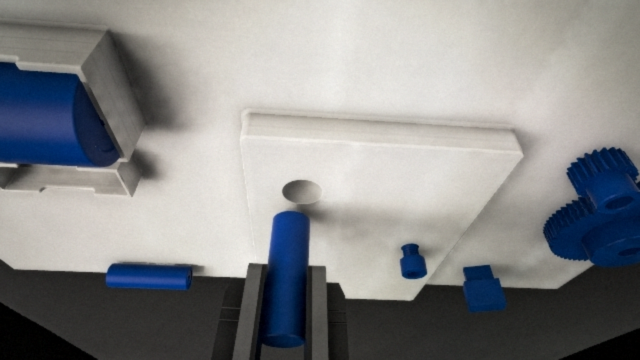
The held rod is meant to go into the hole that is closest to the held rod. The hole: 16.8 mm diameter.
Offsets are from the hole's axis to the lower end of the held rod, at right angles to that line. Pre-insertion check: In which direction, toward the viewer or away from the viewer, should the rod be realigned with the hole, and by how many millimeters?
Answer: Toward the viewer, 10.3 mm

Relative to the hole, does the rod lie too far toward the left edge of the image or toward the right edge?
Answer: It lies too far toward the left edge.

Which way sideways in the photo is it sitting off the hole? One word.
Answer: left
